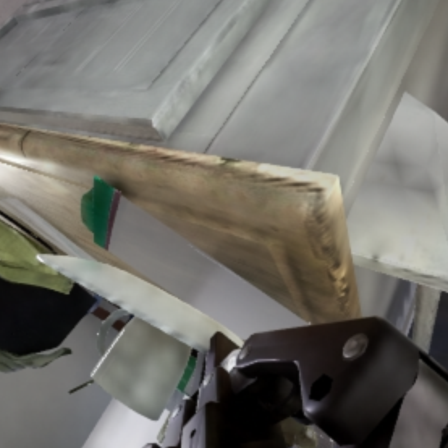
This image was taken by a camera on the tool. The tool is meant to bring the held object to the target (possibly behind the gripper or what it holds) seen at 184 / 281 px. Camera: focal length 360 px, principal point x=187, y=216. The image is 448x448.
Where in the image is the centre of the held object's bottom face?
x=170, y=300
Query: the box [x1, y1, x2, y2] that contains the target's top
[73, 163, 369, 365]
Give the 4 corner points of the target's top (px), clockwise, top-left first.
x=73, y=163, x=369, y=365, x=238, y=339, x=82, y=235
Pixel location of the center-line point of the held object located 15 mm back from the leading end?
x=159, y=321
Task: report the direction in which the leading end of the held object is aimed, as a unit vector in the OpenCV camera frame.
[0.47, -0.84, 0.28]
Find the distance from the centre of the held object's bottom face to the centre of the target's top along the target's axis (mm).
18 mm
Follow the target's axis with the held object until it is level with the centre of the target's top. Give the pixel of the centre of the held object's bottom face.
x=184, y=278
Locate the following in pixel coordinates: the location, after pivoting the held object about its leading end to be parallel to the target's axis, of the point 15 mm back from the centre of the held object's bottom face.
x=158, y=321
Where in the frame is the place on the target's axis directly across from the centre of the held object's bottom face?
x=170, y=303
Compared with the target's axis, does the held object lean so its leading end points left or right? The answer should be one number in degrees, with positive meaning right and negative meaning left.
-3
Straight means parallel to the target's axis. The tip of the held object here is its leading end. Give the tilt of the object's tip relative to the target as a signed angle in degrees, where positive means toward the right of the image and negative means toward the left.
-3°
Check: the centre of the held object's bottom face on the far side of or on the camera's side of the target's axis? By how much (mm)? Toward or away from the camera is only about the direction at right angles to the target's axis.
Hard to tell from this view: probably between 22 mm to the camera's side and 2 mm to the far side. I'd look again from closer, or from another side.
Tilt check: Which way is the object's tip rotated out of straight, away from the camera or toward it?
The tip is rotated 4° toward the camera.
